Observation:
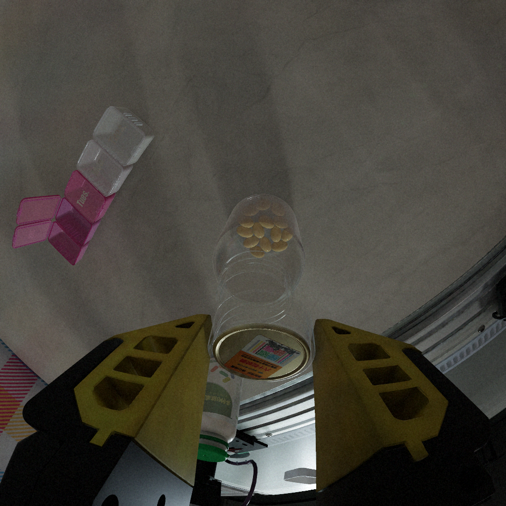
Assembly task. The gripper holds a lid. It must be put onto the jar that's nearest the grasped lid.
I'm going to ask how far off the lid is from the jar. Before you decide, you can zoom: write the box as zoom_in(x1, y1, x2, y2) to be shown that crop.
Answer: zoom_in(190, 210, 390, 410)
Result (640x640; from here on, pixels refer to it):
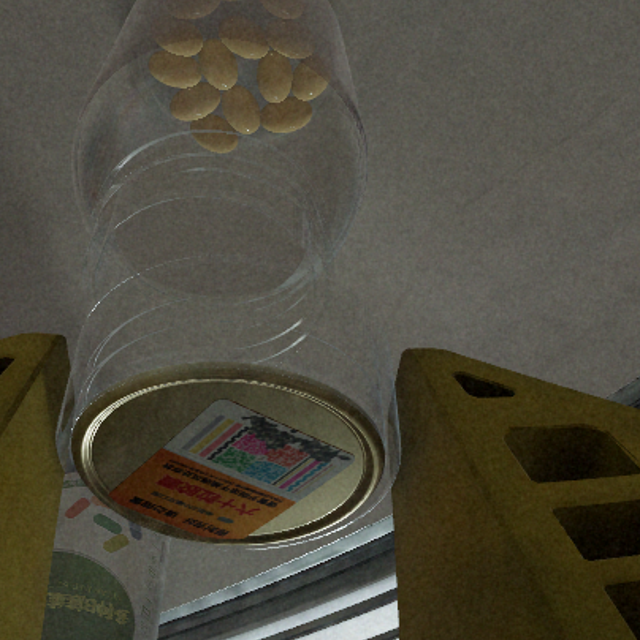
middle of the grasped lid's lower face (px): (233,372)
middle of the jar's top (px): (203,293)
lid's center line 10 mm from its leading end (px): (229,436)
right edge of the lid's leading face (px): (388,382)
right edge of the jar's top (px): (328,303)
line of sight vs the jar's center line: 38 degrees
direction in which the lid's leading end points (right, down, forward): [0.08, -0.53, 0.84]
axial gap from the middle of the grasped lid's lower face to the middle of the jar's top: 12 mm
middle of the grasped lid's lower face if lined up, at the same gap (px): (196,353)
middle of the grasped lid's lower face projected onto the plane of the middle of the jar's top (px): (237,311)
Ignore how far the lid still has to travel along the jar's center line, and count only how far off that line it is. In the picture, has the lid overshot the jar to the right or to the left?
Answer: It has overshot to the right.
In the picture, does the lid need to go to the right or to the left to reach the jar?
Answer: It needs to go to the left.
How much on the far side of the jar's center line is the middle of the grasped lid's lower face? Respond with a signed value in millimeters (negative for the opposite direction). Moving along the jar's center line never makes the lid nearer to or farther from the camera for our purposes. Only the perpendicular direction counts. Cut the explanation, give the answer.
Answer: 3
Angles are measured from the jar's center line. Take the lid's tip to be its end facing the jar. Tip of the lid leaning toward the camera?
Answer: Yes
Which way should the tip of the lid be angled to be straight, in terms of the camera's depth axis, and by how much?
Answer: Away from the camera, 5°
